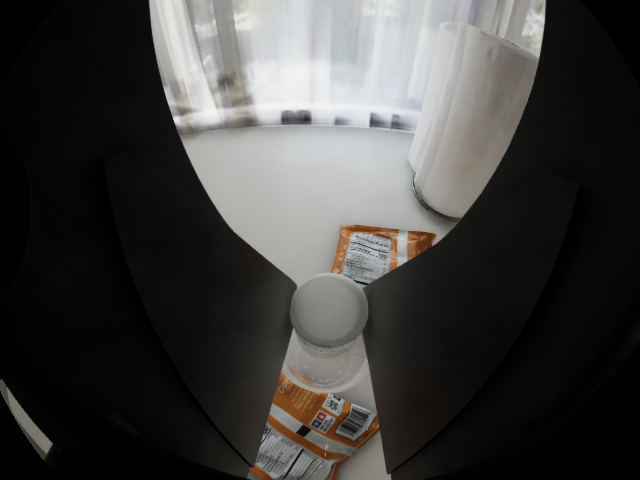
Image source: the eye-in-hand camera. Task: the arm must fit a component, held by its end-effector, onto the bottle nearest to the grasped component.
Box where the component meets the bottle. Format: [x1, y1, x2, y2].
[280, 270, 410, 400]
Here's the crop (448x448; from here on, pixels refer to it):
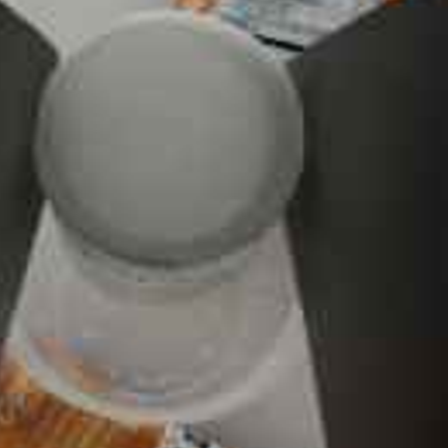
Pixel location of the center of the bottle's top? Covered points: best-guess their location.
(162, 198)
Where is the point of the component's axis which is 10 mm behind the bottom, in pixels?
(169, 143)
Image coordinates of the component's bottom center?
(167, 164)
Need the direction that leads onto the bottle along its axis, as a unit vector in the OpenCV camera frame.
[0.00, 0.54, 0.84]
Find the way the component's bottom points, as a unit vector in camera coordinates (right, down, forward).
[0.01, 0.52, 0.85]
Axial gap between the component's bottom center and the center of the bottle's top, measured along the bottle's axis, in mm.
Can't tell exactly when looking along the axis: probably 8 to 20 mm. A side view would help.
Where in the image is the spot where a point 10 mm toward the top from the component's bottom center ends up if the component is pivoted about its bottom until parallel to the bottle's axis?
(170, 141)
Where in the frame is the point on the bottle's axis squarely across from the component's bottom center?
(166, 169)
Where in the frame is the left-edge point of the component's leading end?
(44, 164)
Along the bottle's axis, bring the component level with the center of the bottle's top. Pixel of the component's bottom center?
(163, 194)
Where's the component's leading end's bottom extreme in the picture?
(168, 286)
